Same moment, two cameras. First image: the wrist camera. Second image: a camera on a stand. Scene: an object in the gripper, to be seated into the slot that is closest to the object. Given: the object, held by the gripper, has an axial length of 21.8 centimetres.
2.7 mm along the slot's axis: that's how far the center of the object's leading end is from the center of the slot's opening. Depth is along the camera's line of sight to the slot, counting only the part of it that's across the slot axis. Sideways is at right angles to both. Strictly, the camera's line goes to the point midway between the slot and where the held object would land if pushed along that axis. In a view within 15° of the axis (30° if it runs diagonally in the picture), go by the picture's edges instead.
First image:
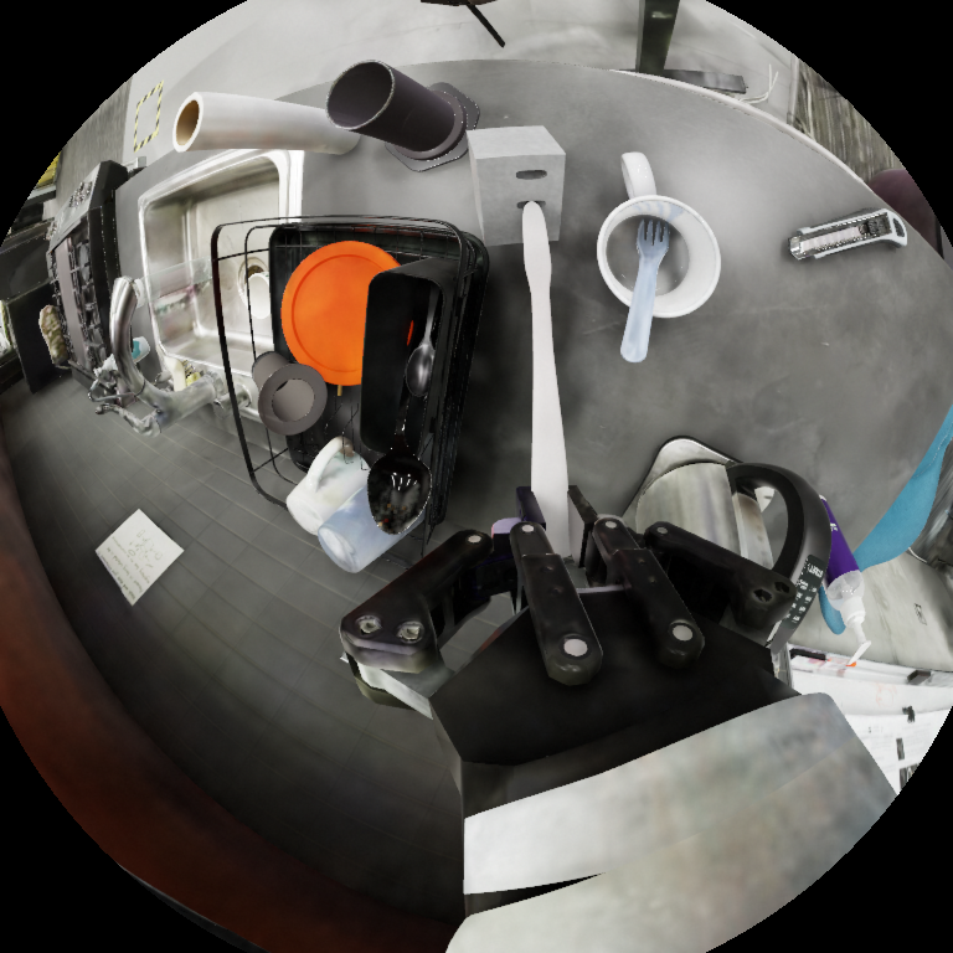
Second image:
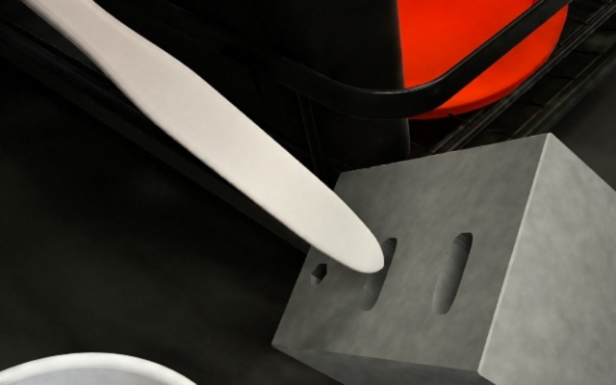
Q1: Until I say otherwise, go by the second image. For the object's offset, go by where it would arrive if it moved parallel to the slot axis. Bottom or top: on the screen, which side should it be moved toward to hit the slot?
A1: bottom

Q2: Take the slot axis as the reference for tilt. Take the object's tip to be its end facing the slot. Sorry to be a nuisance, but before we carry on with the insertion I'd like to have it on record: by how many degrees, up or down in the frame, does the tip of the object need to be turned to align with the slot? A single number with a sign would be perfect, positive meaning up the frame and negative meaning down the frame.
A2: +5°

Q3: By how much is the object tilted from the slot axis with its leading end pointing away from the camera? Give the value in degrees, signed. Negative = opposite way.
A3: -9

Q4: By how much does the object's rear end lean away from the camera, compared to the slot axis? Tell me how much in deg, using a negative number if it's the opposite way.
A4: 9

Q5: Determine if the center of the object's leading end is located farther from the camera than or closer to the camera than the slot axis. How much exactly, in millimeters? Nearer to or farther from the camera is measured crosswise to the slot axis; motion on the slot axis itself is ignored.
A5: 3.6 mm closer

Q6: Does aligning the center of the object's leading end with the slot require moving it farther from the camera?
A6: yes
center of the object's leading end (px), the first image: (531, 202)
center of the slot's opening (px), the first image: (531, 205)
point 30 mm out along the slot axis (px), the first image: (541, 228)
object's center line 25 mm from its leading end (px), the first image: (534, 224)
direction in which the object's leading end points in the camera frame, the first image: [0.02, -0.98, 0.17]
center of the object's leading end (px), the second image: (381, 266)
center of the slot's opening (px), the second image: (377, 273)
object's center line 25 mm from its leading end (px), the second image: (303, 204)
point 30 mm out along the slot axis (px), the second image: (285, 214)
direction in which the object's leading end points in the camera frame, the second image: [0.74, 0.60, 0.32]
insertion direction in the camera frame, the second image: [0.74, 0.50, 0.46]
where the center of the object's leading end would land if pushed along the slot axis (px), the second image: (388, 271)
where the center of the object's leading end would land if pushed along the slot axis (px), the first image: (530, 200)
